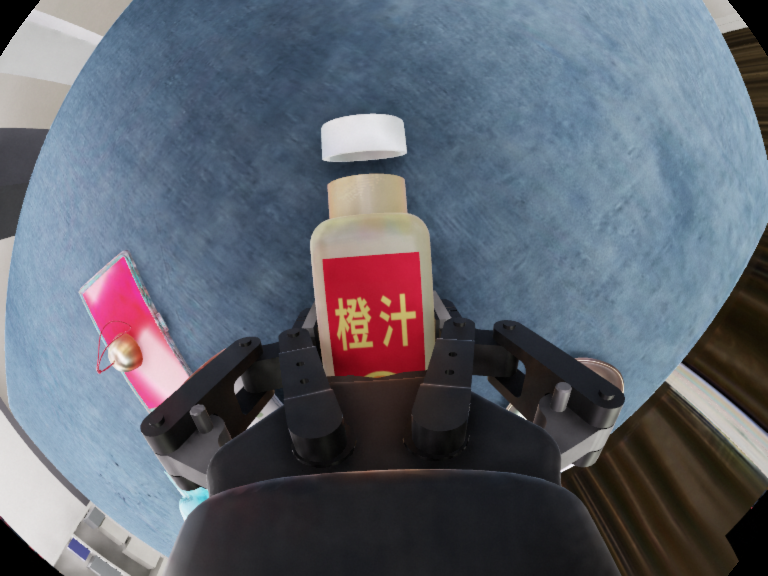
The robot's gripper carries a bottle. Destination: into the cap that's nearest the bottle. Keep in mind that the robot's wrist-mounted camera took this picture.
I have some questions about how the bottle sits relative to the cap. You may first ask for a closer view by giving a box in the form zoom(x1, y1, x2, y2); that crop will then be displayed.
zoom(200, 50, 540, 390)
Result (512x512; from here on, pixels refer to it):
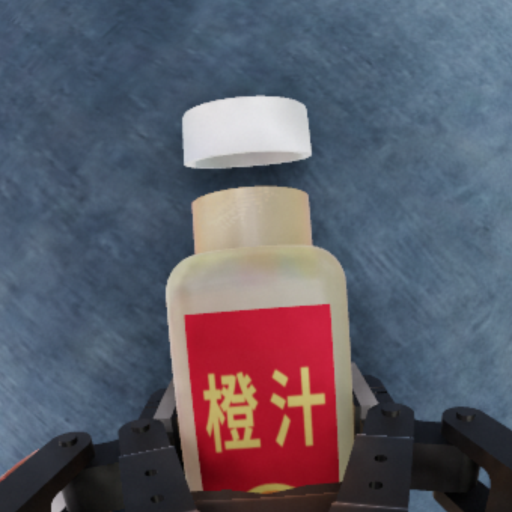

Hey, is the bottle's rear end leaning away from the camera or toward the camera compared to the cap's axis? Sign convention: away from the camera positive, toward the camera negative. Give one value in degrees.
-11
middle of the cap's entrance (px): (247, 159)
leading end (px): (250, 201)
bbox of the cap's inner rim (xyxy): [191, 151, 305, 167]
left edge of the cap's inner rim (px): (190, 165)
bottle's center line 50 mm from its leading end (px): (262, 365)
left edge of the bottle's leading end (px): (192, 206)
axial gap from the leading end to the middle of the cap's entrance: 13.3 mm
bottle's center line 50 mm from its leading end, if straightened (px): (262, 359)
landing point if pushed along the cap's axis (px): (247, 157)
